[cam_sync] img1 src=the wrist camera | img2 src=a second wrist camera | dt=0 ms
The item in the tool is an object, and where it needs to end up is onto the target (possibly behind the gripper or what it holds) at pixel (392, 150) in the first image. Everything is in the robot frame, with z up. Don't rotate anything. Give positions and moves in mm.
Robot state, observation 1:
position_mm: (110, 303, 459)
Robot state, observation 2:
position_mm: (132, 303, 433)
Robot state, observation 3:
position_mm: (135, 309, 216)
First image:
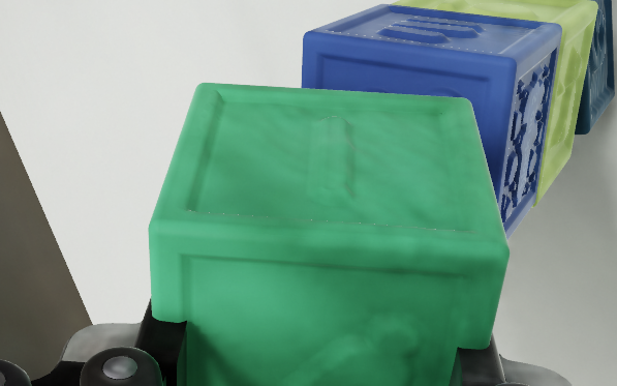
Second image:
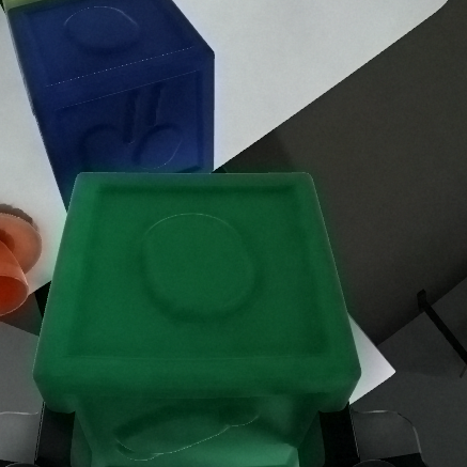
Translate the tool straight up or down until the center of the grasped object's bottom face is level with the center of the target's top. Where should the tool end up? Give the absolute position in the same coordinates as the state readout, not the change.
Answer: (135, 309, 175)
